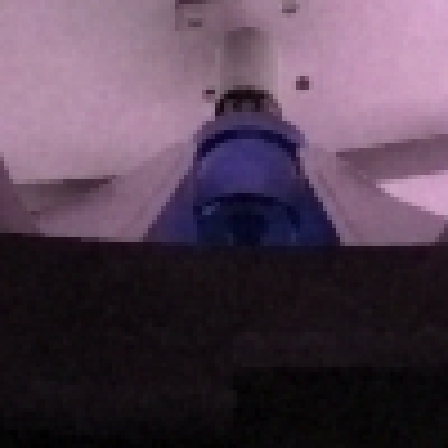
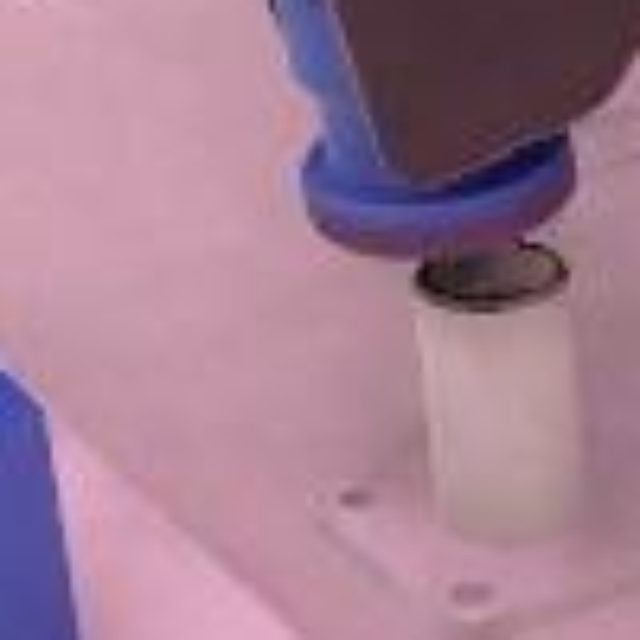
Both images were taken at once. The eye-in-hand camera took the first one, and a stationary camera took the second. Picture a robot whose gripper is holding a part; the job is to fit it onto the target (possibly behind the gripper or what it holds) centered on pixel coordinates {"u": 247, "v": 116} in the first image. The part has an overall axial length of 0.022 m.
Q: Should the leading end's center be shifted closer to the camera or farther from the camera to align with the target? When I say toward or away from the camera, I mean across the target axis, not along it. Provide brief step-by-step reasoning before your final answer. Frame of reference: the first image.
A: The first image: leading end at (248, 152), target at (247, 116)
The second image: leading end at (443, 202), target at (489, 269)
Let g be the gap along the axis, d the offset away from the first image's camera, and s the offset to the right in the first image
s ≈ 0.2 mm
In the first image it looks 4.6 mm out along the axis: 0.58 g + 0.81 d = 4.6
In the second image it looks 3.7 mm out along the axis: 0.9 g - 0.14 d - 0.42 s = 3.7
Solving: g = 4.6 mm, d = 2.4 mm
Final answer: Closer

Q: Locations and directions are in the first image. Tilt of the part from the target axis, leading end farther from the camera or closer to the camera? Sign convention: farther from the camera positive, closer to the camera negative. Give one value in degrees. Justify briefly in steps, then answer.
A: Leading end at (248, 152)
10 mm back along its center line: (246, 207)
If it were straight, that would be at (247, 203)
The difference has a component of 4.7 px farther from the camera
At about 6.45 px/mm, that's 4.7 / 6.45 = 0.7 mm
Its back end leans asin(0.7 / 10) = 4° that way, so its leading end points closer to the camera
Final answer: -4

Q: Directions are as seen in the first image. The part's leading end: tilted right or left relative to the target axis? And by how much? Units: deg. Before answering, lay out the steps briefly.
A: Leading end at (248, 152)
10 mm back along its center line: (246, 207)
If it were straight, that would be at (247, 203)
The difference has a component of 0.7 px left
At about 8.91 px/mm, that's 0.7 / 8.91 = 0.1 mm
Its back end leans asin(0.1 / 10) = 1° that way, so its leading end points right
Final answer: 1 deg right
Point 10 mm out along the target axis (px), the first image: (246, 164)
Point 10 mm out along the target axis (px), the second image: (473, 100)
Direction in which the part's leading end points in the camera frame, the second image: [0.22, 0.91, 0.34]
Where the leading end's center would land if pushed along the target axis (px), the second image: (451, 279)
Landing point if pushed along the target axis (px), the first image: (249, 130)
